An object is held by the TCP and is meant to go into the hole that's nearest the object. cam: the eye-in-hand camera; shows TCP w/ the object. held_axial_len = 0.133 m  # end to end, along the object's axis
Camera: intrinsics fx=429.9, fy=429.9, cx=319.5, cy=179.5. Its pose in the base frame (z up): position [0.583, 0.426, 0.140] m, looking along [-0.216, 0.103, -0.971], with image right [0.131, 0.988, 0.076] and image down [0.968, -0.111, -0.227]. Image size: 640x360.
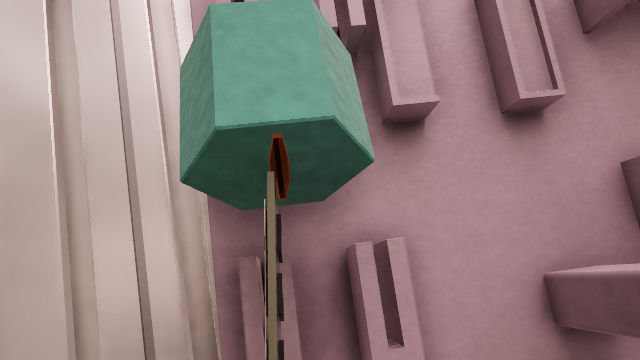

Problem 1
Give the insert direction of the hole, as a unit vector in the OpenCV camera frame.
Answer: [-0.15, -0.88, 0.45]

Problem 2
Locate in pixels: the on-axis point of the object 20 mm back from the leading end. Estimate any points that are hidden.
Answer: [275, 277]

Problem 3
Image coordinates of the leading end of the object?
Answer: [273, 198]

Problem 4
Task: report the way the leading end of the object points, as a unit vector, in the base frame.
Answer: [-0.98, 0.08, -0.21]

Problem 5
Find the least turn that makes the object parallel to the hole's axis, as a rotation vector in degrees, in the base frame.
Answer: [-1, -2, 5]

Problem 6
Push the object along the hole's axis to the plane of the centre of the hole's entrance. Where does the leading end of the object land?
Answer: [271, 176]

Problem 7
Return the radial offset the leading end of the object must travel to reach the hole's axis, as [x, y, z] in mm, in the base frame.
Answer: [-0.4, 2.3, 1.6]

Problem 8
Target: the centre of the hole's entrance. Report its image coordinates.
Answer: [280, 172]

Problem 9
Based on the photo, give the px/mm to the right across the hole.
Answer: 3.9

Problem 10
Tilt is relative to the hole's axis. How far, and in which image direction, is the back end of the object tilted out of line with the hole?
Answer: 4.9° to the left

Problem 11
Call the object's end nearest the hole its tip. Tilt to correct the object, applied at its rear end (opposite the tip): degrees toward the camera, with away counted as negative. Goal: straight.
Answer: 2.3°
